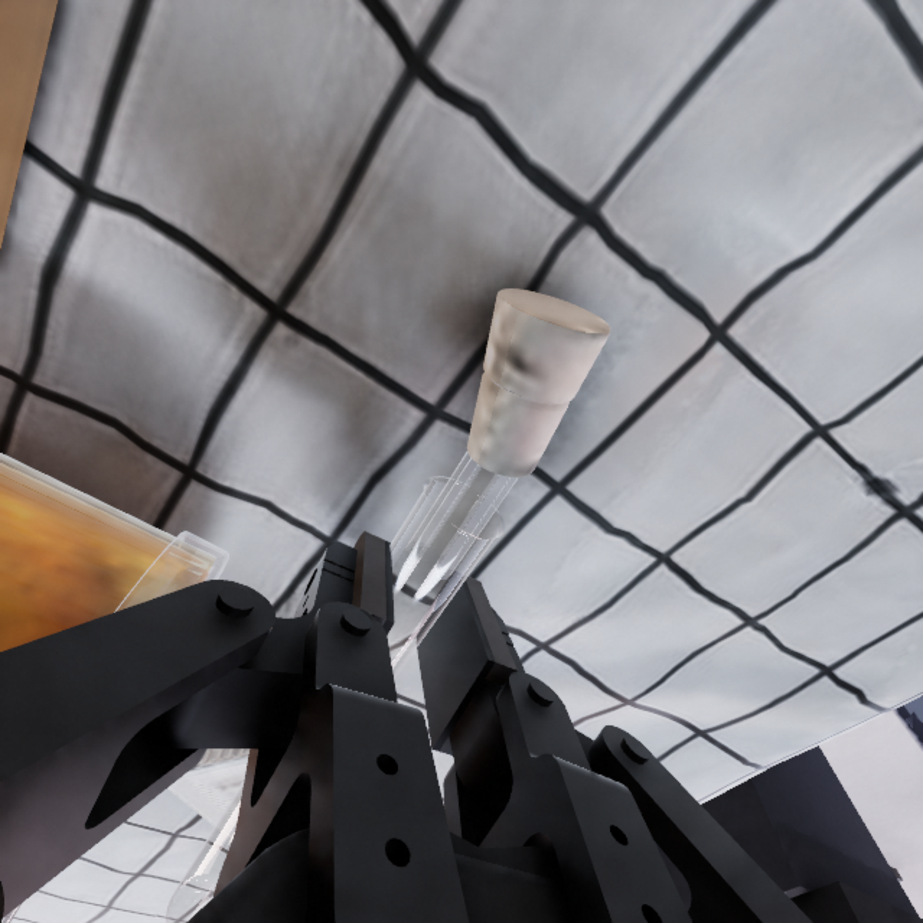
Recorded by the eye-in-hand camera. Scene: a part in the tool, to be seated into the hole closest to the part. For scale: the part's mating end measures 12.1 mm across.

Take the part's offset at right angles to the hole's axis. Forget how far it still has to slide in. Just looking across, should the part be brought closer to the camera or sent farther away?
closer
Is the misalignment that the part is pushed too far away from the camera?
Yes
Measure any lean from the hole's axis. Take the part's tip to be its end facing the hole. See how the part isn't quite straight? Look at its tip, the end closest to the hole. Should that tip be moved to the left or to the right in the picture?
Left
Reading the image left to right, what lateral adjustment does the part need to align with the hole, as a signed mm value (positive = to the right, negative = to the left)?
+1 mm
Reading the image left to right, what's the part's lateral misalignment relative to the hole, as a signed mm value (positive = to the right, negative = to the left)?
-1 mm
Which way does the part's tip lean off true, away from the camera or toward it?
Away
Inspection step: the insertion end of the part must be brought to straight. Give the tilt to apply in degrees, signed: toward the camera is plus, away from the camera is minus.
9°
